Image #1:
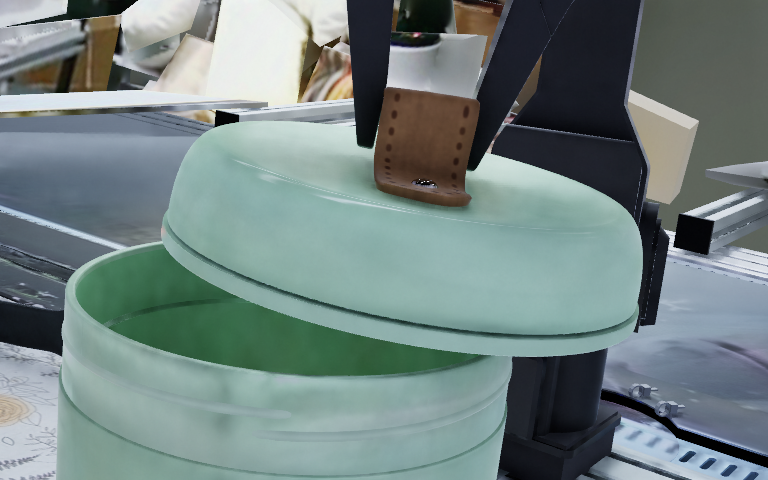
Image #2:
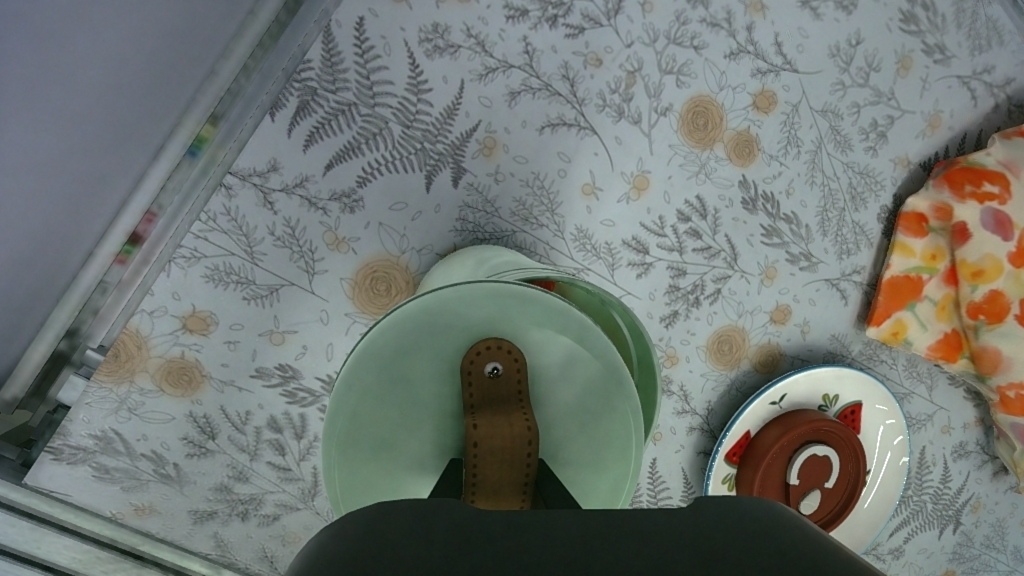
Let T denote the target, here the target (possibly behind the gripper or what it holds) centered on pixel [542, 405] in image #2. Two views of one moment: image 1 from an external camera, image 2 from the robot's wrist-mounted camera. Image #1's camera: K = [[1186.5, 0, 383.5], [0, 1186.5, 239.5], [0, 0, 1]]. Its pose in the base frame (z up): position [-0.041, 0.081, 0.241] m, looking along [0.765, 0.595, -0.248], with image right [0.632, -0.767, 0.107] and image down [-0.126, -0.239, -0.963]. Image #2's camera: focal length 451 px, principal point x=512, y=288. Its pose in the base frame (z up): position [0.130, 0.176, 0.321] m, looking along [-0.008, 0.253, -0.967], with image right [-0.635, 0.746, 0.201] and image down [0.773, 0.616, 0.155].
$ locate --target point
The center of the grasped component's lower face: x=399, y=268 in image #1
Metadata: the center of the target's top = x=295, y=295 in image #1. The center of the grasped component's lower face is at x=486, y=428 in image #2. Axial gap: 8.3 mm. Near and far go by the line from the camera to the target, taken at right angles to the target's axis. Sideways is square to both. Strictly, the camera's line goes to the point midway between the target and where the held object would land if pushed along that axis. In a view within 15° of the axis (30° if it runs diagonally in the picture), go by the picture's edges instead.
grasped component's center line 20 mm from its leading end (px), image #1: x=415, y=186
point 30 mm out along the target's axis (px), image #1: x=306, y=170
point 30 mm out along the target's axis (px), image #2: x=566, y=442
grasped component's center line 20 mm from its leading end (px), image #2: x=490, y=456
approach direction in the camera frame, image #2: [-0.20, -0.15, 0.97]
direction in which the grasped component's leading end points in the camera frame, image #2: [-0.12, -0.17, 0.98]
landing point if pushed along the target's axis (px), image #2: x=482, y=418
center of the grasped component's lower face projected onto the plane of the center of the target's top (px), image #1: x=395, y=301

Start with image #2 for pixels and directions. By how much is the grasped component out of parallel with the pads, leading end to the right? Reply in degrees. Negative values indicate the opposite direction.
-2

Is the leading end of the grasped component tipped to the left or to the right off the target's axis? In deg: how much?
4° right

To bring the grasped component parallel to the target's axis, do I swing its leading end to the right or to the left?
left

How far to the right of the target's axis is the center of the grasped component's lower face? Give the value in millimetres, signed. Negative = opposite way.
-23.1

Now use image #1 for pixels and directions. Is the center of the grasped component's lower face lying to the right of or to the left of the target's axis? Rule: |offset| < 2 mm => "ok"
right

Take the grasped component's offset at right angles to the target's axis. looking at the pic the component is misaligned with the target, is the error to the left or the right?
to the right
